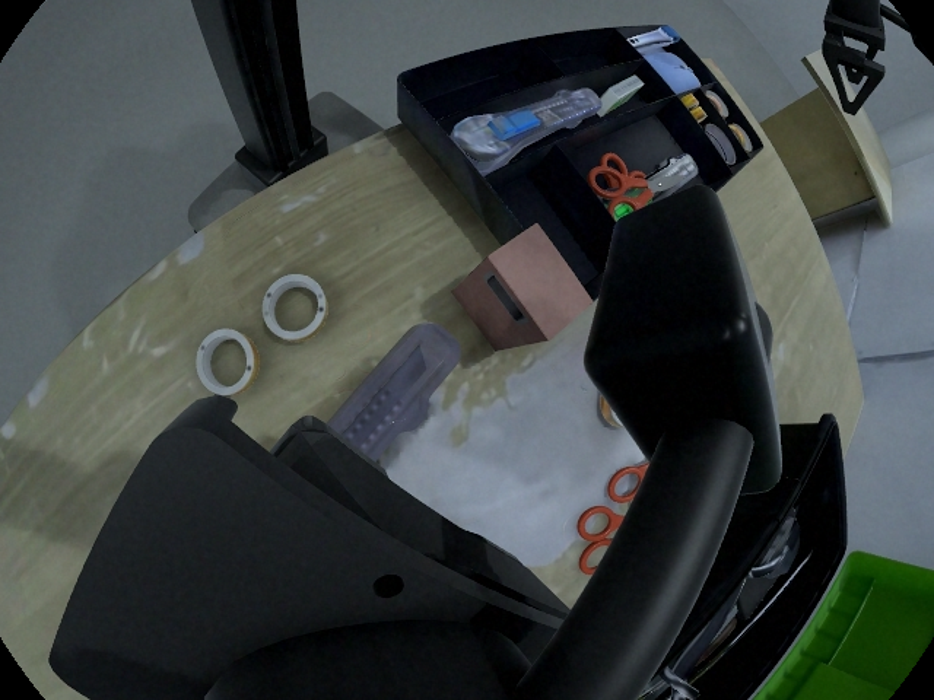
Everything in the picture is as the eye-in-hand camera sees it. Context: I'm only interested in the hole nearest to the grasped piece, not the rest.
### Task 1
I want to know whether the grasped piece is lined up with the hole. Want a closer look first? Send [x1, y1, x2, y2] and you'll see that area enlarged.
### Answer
[260, 200, 550, 490]
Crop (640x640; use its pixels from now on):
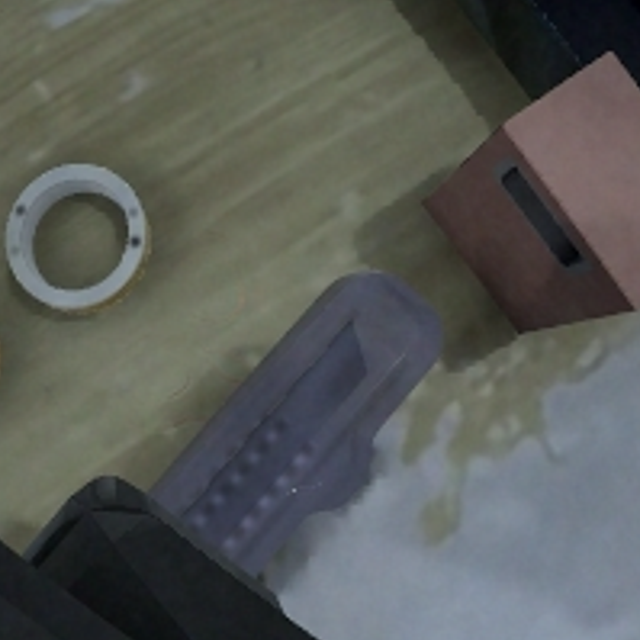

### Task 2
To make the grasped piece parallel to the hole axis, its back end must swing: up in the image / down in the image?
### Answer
up

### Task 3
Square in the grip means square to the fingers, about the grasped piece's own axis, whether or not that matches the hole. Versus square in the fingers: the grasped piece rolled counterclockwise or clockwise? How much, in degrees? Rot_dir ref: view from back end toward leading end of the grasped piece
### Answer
clockwise, 1°

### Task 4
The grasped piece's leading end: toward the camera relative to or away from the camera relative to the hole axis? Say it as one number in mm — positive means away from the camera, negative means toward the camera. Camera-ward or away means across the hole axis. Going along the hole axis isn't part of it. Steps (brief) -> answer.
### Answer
Leading end at (409, 293), hole at (540, 218)
Gap along the axis ≈ 32.5 mm
Pushed straight in, it lands at (539, 194)
Its miss has a component of 14.4 px toward the camera
Scale that way ≈ 2.1 px/mm
Offset = 14.4 / 2.1 = 6.9 mm
Answer: -6.9

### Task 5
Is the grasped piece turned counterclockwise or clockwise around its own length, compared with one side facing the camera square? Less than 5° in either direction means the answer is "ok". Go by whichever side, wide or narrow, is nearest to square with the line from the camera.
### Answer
clockwise

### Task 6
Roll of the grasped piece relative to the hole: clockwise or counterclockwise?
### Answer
clockwise

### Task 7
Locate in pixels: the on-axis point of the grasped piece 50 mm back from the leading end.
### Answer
(226, 506)

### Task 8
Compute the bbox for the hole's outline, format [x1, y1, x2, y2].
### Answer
[498, 165, 584, 268]

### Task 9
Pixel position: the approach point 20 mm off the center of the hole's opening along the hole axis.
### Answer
(465, 276)

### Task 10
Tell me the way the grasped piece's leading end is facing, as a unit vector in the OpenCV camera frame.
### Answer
[0.62, -0.74, 0.25]

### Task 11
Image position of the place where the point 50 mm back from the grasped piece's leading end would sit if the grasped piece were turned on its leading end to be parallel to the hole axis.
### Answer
(188, 466)
